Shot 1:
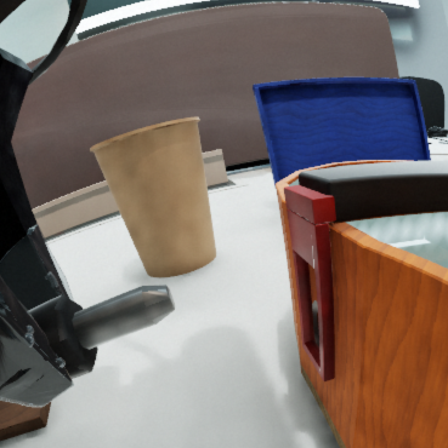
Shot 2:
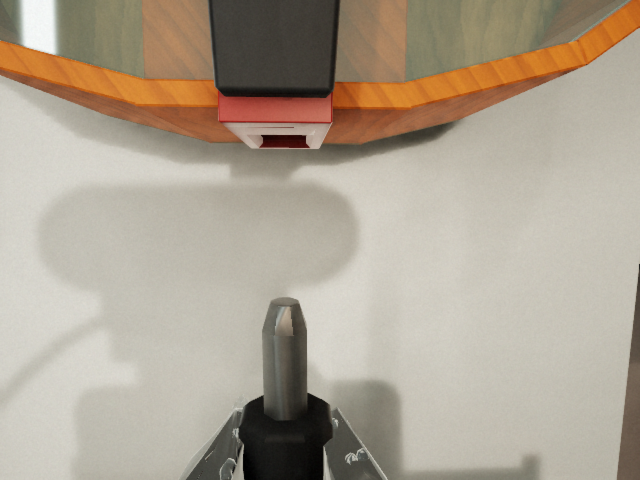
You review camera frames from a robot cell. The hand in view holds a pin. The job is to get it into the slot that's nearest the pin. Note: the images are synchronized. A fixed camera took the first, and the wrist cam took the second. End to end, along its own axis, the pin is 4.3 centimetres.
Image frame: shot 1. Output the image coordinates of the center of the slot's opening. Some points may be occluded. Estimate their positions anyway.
(309, 310)
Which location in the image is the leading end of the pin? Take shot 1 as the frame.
(171, 297)
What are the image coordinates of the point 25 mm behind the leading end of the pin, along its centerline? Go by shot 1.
(66, 337)
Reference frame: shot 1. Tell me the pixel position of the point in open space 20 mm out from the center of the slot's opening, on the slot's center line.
(226, 332)
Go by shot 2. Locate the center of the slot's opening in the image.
(282, 141)
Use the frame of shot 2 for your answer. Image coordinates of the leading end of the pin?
(284, 301)
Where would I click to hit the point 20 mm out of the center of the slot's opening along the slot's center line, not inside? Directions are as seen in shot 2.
(283, 241)
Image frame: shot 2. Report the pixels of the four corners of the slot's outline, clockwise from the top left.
(249, 134), (309, 135), (307, 146), (261, 146)
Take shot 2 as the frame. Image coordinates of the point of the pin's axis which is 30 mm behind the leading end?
(286, 451)
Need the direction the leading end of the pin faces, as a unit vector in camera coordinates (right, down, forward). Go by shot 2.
[0.00, -0.98, -0.18]
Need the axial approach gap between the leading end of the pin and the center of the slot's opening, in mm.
29 mm
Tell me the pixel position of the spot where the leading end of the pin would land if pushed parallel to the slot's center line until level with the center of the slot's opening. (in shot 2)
(282, 135)
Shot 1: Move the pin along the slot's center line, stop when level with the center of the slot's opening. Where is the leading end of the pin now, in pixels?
(305, 262)
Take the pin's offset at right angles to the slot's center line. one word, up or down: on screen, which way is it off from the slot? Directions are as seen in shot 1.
up
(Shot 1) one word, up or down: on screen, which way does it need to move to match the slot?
down
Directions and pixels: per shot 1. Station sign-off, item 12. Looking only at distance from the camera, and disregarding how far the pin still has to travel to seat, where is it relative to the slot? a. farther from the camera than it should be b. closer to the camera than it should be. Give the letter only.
b
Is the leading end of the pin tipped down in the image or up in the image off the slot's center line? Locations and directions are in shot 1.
up
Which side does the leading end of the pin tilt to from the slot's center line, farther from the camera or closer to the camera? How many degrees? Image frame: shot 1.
closer, 2°
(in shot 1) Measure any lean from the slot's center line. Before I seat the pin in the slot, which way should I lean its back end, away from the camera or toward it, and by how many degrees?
Toward the camera, by 2 degrees.
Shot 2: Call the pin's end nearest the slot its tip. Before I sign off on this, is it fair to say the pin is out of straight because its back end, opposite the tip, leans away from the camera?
Yes
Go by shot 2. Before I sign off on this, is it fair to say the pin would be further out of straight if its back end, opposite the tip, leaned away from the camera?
Yes
